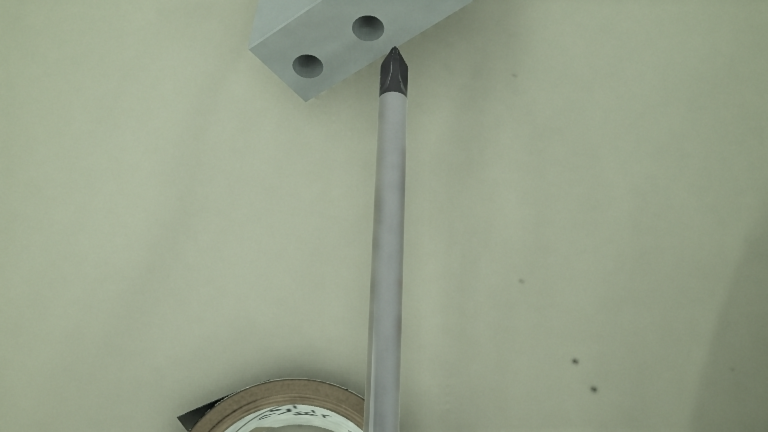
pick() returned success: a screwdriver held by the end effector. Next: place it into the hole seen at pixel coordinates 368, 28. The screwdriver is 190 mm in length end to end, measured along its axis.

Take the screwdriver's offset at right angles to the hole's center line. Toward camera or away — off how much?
3 mm toward the camera.

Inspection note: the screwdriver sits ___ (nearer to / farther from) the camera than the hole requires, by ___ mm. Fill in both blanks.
Nearer to, 3 mm

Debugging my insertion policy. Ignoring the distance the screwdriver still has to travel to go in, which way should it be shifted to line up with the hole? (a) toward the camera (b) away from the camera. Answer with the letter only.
b

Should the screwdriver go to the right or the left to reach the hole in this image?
The left

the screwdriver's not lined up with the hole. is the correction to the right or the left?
to the left

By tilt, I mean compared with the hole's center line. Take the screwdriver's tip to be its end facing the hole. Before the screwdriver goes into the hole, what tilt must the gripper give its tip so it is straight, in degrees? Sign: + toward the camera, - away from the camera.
-11°

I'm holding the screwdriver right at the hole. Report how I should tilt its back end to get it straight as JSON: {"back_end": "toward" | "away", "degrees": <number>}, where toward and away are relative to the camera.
{"back_end": "toward", "degrees": 11}

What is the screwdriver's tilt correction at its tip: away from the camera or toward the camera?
The tip needs 11° away from the camera.
